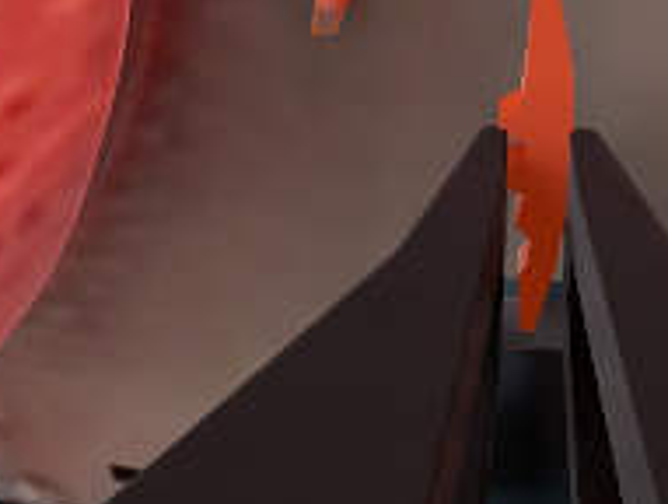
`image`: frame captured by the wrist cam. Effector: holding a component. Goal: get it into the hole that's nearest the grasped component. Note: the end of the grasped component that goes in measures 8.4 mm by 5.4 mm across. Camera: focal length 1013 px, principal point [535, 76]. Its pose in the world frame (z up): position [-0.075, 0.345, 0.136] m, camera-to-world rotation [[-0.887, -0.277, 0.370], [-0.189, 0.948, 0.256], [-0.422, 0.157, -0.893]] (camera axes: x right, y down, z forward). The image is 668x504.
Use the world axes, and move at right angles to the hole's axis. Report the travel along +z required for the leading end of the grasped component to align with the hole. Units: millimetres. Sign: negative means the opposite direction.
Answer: -1.8
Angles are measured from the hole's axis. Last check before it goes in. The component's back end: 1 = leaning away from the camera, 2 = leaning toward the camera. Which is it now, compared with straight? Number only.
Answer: 1
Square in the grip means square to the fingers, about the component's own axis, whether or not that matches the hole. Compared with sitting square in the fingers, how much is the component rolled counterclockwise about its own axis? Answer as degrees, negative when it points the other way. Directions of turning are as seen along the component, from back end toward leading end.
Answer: 1
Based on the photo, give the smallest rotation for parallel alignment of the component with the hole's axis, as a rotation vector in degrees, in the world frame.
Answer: [-8, -1, -3]
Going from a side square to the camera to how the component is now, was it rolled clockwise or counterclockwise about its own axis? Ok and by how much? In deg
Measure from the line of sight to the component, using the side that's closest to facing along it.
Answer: Counterclockwise, 2°
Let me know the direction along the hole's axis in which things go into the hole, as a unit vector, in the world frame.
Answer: [0.01, 0.94, -0.33]
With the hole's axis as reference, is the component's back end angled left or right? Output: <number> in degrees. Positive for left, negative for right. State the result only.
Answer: 0
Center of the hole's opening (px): [529, 323]
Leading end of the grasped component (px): [527, 317]
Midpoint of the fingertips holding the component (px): [537, 167]
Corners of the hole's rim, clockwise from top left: [489, 298], [572, 303], [572, 349], [484, 344]
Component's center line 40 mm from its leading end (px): [546, 14]
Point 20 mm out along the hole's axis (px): [536, 202]
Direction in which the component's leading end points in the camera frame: [-0.06, 0.91, 0.40]
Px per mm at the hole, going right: 7.8
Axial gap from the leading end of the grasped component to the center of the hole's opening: 3.1 mm
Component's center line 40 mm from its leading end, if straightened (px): [542, 40]
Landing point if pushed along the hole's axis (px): [526, 334]
